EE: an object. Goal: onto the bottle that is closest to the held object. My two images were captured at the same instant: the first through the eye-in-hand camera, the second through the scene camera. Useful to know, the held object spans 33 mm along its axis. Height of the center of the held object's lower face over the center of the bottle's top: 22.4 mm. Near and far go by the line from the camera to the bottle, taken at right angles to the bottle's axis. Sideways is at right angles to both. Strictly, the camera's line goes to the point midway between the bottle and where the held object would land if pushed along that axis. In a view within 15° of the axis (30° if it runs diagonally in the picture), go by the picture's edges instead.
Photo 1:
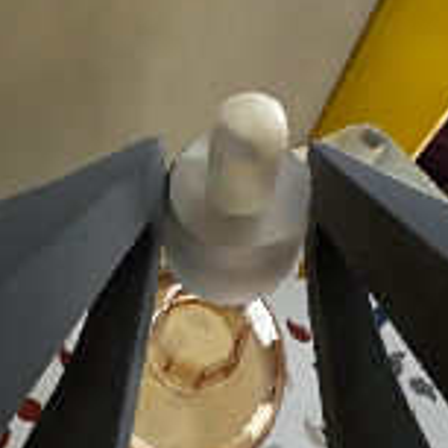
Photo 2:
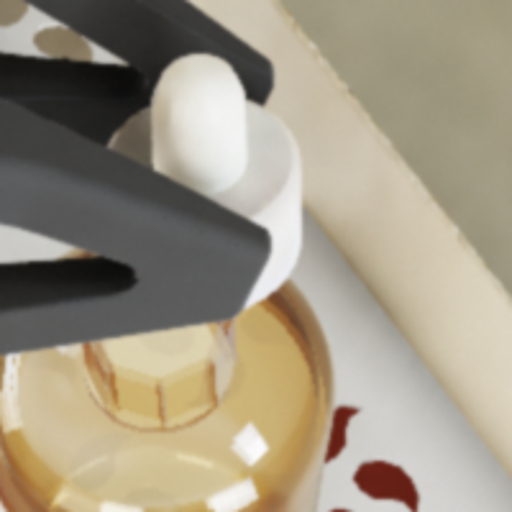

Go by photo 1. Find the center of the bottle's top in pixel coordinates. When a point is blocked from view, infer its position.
[205, 321]
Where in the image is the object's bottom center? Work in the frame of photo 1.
[231, 237]
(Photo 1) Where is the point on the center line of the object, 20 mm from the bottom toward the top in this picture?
[233, 174]
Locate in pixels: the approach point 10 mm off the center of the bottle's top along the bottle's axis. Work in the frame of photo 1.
[214, 300]
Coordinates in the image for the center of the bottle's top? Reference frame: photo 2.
[157, 319]
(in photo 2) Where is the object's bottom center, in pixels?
[203, 240]
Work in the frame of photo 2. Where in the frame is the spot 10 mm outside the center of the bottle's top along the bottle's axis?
[154, 283]
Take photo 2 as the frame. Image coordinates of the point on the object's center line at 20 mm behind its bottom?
[191, 133]
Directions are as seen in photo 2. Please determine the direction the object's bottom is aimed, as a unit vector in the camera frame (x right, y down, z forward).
[0.00, 0.65, 0.76]
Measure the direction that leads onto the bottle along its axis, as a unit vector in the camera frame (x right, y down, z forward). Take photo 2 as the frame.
[-0.06, 0.49, 0.87]
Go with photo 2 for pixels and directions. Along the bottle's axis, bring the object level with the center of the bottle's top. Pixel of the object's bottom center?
[207, 321]
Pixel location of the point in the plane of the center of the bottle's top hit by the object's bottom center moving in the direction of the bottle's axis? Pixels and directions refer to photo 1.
[208, 290]
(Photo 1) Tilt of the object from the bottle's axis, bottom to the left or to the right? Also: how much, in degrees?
Right, 9°
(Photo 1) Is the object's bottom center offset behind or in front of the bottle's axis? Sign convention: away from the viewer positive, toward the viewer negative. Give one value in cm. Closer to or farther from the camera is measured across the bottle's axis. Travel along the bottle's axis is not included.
0.62
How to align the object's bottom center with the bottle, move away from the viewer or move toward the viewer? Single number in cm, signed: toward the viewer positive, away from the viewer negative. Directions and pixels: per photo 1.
0.62
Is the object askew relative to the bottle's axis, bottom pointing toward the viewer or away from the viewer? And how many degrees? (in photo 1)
Away, 7°
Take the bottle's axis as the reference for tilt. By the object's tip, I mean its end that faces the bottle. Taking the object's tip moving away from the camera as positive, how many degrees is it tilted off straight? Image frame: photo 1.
7°
